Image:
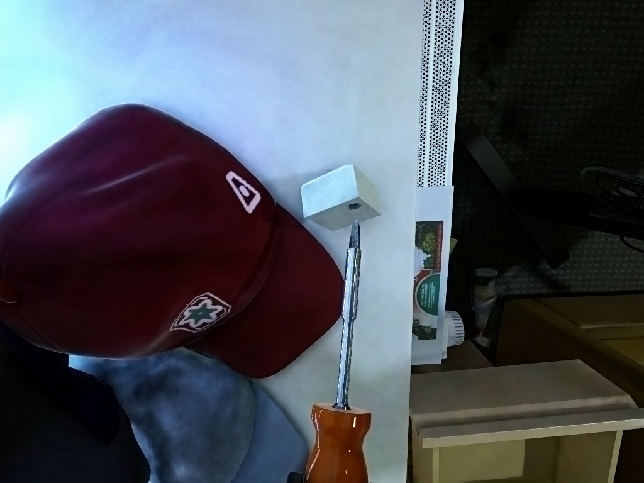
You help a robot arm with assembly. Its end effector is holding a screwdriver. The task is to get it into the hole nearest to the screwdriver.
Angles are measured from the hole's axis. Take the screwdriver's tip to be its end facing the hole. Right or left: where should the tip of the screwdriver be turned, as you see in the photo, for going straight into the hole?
left
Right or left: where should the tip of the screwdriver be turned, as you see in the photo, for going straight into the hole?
left
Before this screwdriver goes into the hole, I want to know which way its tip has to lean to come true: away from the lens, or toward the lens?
Toward the lens
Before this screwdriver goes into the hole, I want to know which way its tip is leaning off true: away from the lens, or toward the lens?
Away from the lens
